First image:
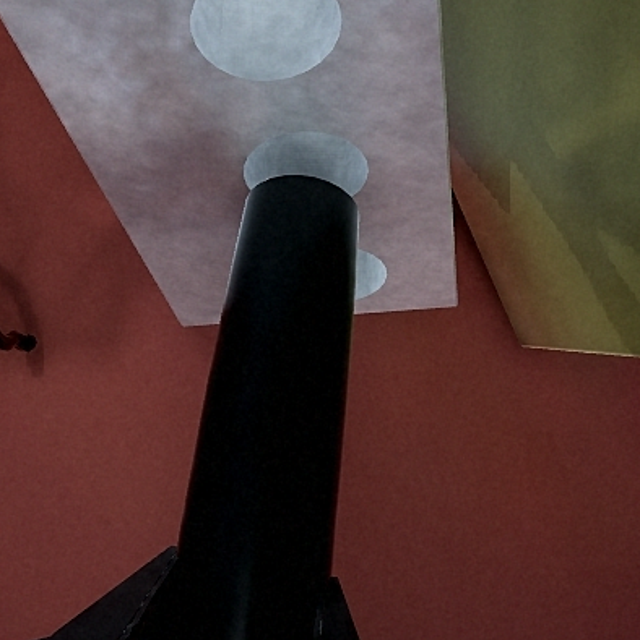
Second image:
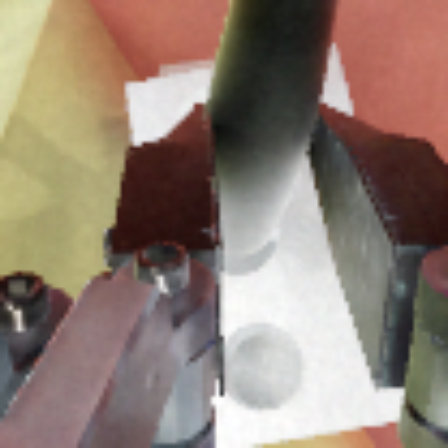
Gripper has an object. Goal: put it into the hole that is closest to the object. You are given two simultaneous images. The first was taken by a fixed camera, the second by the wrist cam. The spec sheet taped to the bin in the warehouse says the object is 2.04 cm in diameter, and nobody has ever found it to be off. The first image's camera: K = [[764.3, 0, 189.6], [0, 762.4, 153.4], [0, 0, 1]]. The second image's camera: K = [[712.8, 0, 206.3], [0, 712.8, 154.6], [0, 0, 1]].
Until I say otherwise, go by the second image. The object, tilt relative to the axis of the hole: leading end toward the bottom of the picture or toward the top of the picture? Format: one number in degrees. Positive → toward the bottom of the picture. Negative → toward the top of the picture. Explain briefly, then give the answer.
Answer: Leading end at (237, 220)
50 mm back along its center line: (251, 150)
If it were straight, that would be at (218, 159)
The difference has a component of 8.7 px toward the top of the picture
At about 4.86 px/mm, that's 8.7 / 4.86 = 1.8 mm
Its tail end leans asin(1.8 / 50) = 2° that way, so its leading end points toward the bottom of the picture
Answer: 2

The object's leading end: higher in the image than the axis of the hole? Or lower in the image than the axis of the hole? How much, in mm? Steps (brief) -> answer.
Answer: Leading end at (237, 220), hole at (236, 235)
Gap along the axis ≈ 5.0 mm
Pushed straight in, it lands at (239, 224)
Its miss has a component of 11.0 px toward the top of the picture
Scale that way ≈ 3.68 px/mm
Offset = 11.0 / 3.68 = 3.0 mm
Answer: 3.0 mm higher

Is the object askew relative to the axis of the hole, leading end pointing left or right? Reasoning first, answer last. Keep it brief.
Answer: Leading end at (237, 220)
50 mm back along its center line: (251, 150)
If it were straight, that would be at (218, 159)
The difference has a component of 32.9 px right
At about 5.12 px/mm, that's 32.9 / 5.12 = 6.4 mm
Its tail end leans asin(6.4 / 50) = 7° that way, so its leading end points left
Answer: left
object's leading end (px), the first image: (302, 206)
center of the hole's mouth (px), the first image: (305, 173)
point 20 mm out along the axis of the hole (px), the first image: (308, 270)
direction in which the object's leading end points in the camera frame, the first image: [0.20, -0.77, 0.60]
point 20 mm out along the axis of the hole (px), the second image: (230, 217)
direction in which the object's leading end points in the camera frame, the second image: [-0.01, 0.36, 0.93]
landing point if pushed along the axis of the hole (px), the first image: (301, 184)

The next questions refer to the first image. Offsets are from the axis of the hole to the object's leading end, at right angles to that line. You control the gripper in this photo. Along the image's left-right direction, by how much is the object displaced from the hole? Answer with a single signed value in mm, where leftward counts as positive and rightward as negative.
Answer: +0.7 mm

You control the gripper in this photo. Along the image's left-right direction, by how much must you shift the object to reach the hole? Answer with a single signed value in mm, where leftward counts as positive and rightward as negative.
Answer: -0.7 mm

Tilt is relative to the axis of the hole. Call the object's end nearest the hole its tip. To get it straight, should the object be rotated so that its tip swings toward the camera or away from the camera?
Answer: Away from the camera
